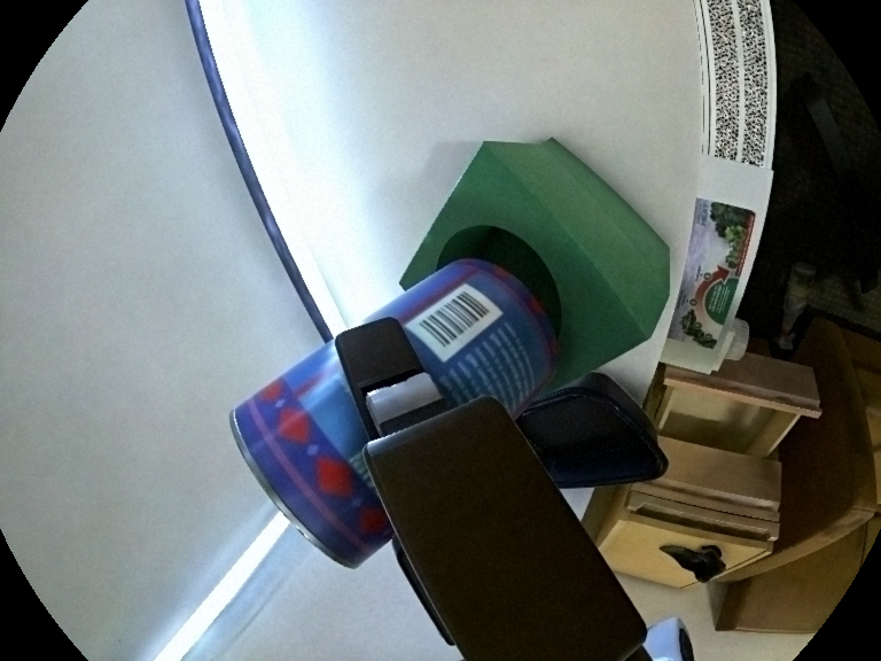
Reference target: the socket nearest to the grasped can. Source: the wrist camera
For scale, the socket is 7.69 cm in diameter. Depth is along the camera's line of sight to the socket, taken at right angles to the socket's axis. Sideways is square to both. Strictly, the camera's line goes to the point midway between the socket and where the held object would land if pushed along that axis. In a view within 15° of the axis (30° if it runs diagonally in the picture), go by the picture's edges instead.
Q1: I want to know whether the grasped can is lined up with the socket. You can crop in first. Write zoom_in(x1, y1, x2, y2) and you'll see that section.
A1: zoom_in(240, 141, 760, 661)
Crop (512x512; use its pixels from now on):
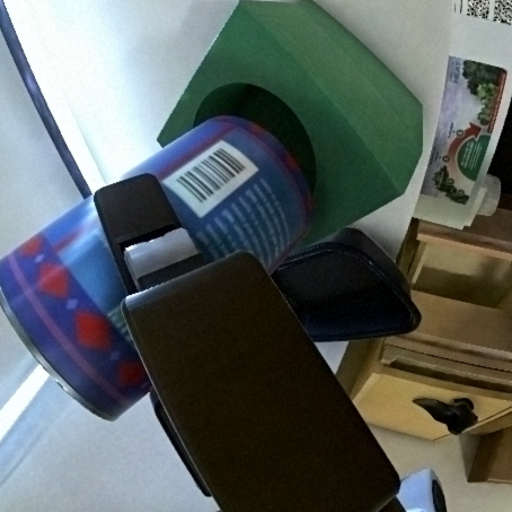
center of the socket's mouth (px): (247, 158)
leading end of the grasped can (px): (249, 183)
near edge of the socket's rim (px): (301, 122)
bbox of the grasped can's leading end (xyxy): [196, 115, 314, 243]
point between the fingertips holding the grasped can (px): (127, 227)
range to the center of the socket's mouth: 16.5 cm
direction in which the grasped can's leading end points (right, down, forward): [0.71, -0.53, 0.46]
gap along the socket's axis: 8.0 mm
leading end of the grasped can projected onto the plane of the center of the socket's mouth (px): (258, 177)
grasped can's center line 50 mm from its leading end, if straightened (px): (173, 234)
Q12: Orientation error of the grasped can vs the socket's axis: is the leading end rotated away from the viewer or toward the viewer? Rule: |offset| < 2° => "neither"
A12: toward
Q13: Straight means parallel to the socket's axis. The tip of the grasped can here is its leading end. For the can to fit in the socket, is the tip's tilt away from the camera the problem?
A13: No
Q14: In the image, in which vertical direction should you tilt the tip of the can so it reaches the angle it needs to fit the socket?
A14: Down
